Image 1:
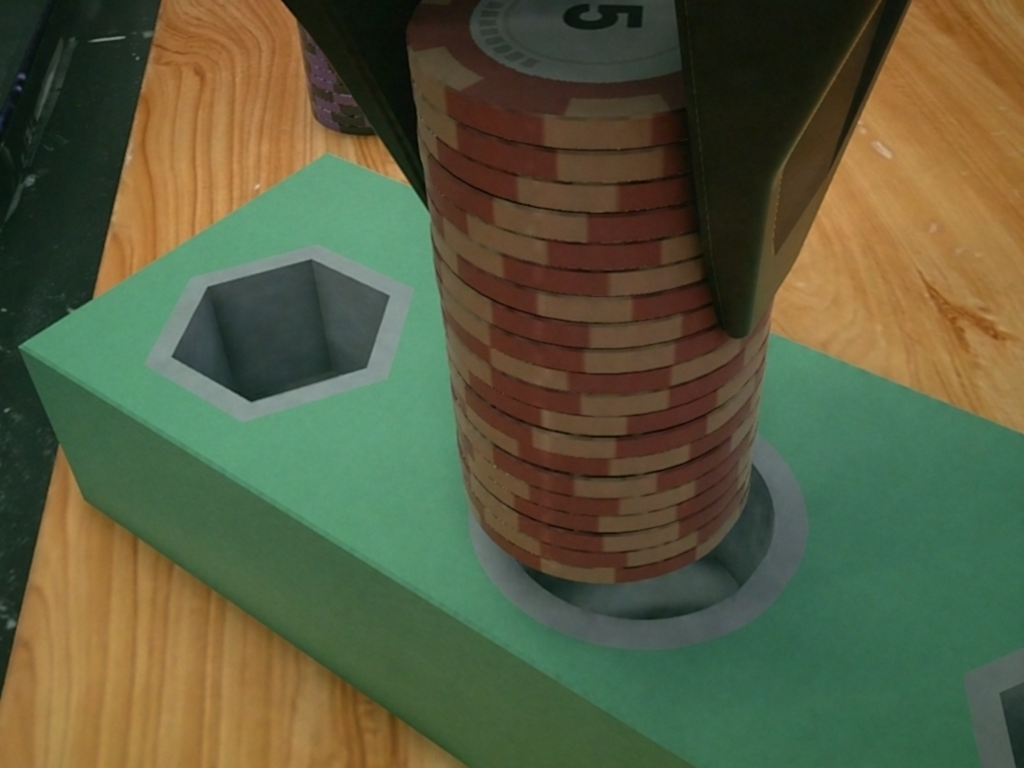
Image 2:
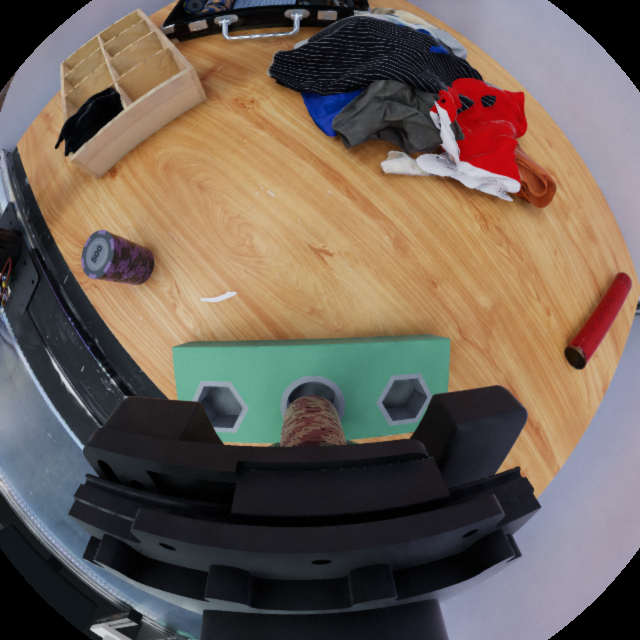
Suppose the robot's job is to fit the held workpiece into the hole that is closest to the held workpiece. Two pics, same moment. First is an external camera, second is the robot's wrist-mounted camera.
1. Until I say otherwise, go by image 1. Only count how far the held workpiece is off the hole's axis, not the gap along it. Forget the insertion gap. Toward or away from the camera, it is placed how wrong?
Too much toward the camera
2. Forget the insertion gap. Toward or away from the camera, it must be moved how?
Away from the camera
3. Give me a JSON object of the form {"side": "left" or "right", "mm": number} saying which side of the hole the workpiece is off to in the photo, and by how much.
{"side": "left", "mm": 4.7}
